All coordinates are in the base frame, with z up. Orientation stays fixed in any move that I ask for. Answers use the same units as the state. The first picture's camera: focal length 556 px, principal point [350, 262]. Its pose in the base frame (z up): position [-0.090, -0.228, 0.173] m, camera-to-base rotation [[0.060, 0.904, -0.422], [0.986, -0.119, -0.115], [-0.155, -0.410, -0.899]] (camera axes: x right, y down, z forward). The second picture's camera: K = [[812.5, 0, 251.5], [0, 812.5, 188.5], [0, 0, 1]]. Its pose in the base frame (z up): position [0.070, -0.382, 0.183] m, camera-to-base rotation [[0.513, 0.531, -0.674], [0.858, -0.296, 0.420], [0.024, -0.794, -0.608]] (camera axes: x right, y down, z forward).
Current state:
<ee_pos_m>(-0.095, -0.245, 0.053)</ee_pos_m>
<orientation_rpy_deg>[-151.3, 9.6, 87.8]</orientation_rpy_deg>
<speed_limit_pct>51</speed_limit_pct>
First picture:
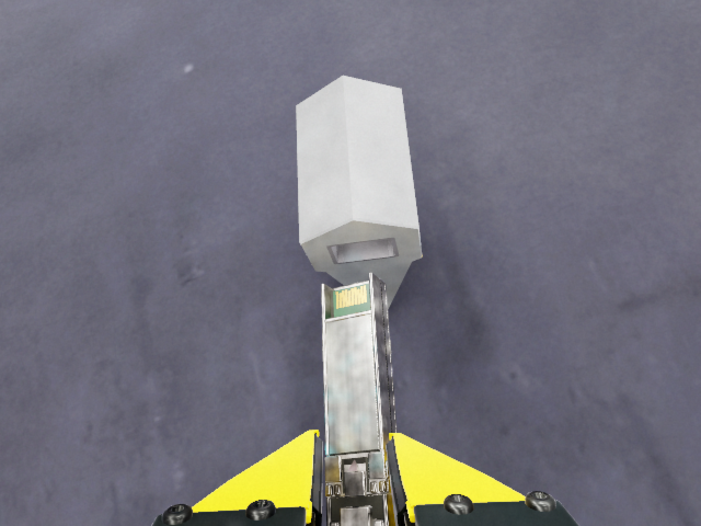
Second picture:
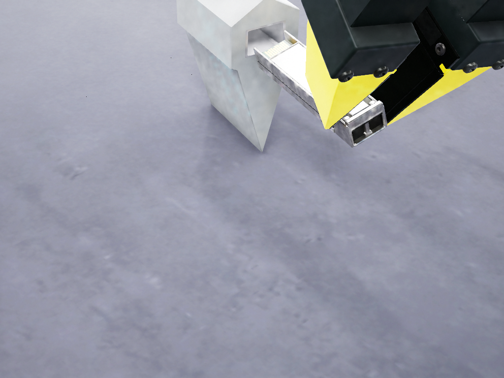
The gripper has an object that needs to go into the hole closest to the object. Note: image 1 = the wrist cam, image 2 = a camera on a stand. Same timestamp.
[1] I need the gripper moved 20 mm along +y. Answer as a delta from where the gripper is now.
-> (0.000, 0.020, 0.000)
